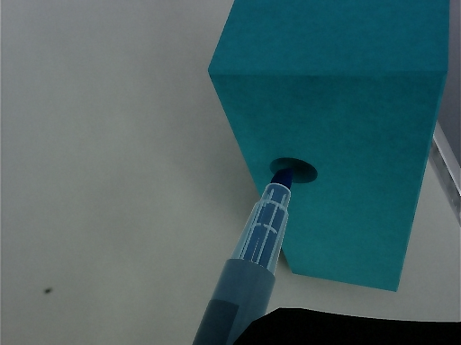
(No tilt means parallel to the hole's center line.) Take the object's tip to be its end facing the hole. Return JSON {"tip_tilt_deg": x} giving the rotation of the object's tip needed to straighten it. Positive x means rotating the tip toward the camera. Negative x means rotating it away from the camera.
{"tip_tilt_deg": 5}
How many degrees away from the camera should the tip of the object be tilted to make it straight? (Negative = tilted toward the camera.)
-5°
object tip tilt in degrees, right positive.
5
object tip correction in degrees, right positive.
-5
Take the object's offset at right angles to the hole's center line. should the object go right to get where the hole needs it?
yes
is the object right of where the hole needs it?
no
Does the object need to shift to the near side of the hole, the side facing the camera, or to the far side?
far
